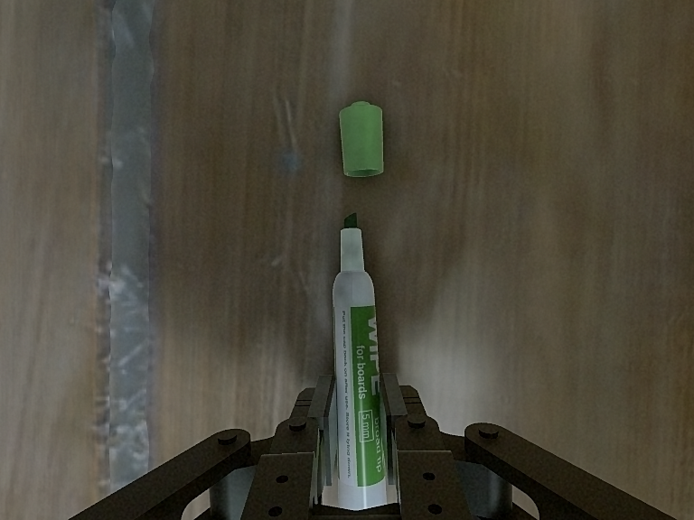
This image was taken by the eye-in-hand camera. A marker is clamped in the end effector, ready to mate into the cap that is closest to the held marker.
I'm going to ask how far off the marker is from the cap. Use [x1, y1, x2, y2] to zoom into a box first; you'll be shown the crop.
[270, 140, 420, 290]
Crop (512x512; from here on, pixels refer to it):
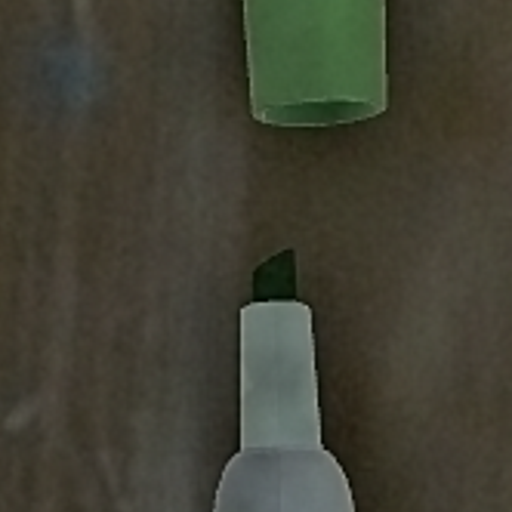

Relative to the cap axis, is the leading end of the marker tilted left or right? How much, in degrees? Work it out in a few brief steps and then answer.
Leading end at (280, 248)
20 mm back along its center line: (287, 422)
If it were straight, that would be at (289, 422)
The difference has a component of 1.6 px left
At about 8.71 px/mm, that's 1.6 / 8.71 = 0.2 mm
Its back end leans asin(0.2 / 20) = 1° that way, so its leading end points right
Answer: Right, 1 degree

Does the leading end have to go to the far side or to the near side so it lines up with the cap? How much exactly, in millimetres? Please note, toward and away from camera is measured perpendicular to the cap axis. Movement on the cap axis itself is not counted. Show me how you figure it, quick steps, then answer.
Leading end at (280, 248), cap at (319, 112)
Gap along the axis ≈ 15.8 mm
Pushed straight in, it lands at (272, 111)
Its miss has a component of 4.2 px to the near side
Scale that way ≈ 1.77 px/mm
Offset = 4.2 / 1.77 = 2.4 mm
Answer: Far side, 2.4 mm
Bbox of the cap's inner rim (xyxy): [262, 99, 377, 124]
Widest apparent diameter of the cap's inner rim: 115 px
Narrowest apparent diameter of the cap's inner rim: 23 px
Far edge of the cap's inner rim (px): (319, 123)
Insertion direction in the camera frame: [-0.05, -1.00, -0.02]
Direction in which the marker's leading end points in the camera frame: [-0.04, -1.00, 0.06]
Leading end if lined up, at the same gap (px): (326, 248)
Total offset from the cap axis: 5.9 mm
